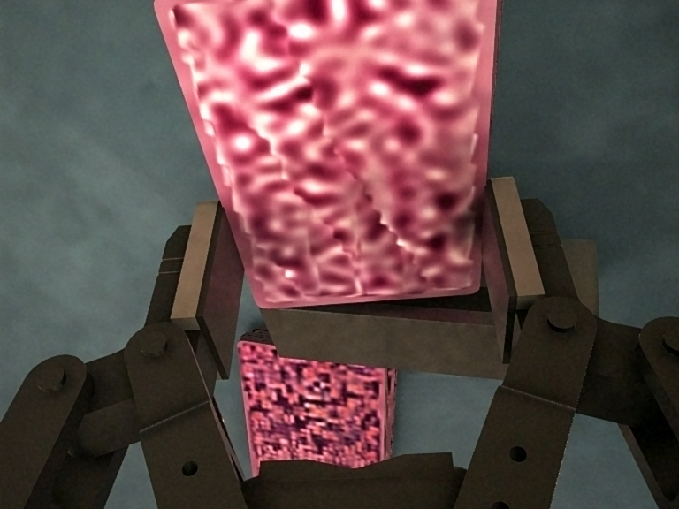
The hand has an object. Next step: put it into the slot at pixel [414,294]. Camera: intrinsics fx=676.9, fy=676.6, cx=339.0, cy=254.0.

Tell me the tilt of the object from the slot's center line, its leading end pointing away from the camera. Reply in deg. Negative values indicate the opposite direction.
0

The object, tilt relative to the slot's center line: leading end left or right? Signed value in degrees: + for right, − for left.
-3

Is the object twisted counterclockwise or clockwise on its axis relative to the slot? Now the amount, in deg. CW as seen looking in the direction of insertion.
12° counterclockwise

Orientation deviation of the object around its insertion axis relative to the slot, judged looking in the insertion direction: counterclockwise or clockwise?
counterclockwise

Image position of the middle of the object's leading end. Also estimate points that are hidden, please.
(366, 293)

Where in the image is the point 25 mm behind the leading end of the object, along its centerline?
(358, 229)

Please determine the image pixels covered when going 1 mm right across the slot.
3.7

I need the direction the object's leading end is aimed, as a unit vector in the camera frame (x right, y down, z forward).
[0.10, 0.66, 0.74]

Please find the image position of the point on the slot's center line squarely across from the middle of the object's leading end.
(413, 288)

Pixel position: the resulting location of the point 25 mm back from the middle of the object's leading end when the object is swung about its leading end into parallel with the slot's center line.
(352, 231)

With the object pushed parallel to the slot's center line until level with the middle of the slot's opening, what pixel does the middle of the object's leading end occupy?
(367, 299)
